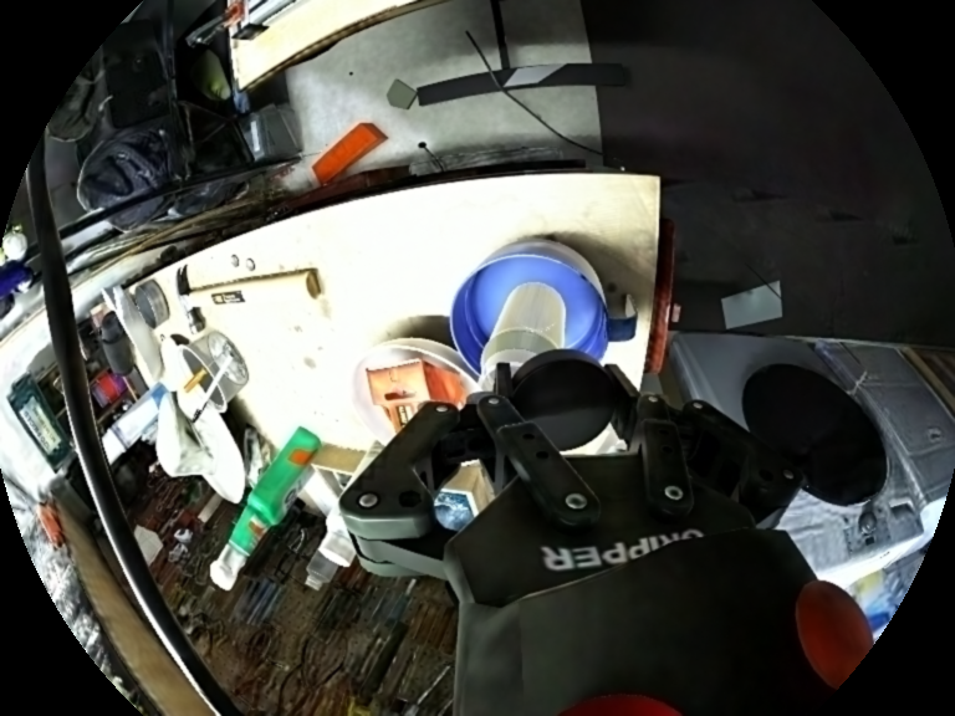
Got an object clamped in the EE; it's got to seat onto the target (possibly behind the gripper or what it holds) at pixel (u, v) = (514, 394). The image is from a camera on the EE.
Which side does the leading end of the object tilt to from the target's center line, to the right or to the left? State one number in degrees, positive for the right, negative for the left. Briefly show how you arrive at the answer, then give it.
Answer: Leading end at [559, 396]
10 mm back along its center line: [562, 408]
If it were straight, that would be at [557, 411]
The difference has a component of 4.3 px to the right
At about 2.21 px/mm, that's 4.3 / 2.21 = 1.9 mm
Its rear end leans asin(1.9 / 10) = 11° that way, so its leading end points to the left
So: -11

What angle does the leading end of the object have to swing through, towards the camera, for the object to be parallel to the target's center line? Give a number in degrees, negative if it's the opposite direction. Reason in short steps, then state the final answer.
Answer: Leading end at [559, 396]
10 mm back along its center line: [562, 408]
If it were straight, that would be at [557, 411]
The difference has a component of 2.8 px nearer to the camera
At about 1.67 px/mm, that's 2.8 / 1.67 = 1.7 mm
Its rear end leans asin(1.7 / 10) = 10° that way, so its leading end points further from the camera
So: 10

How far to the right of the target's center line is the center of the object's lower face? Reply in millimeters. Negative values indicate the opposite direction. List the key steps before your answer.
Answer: Leading end at [559, 396], target at [514, 394]
Gap along the axis ≈ 9.7 mm
Pushed straight on, it lands at [560, 384]
Its miss has a component of 43.2 px to the right
Scale that way ≈ 1.98 px/mm
Offset = 43.2 / 1.98 = 21.8 mm
So: 21.8

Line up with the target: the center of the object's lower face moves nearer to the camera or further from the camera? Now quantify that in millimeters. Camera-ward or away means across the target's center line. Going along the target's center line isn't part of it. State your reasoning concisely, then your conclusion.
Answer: Leading end at [559, 396], target at [514, 394]
Gap along the axis ≈ 9.7 mm
Pushed straight on, it lands at [560, 384]
Its miss has a component of 17.2 px nearer to the camera
Scale that way ≈ 1.54 px/mm
Offset = 17.2 / 1.54 = 11.2 mm
So: further, 11.2 mm

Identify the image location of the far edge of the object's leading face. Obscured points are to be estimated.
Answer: [551, 438]

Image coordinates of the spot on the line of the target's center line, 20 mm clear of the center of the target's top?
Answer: [507, 420]

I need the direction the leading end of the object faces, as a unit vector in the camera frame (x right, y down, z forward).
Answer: [0.05, -0.42, 0.90]
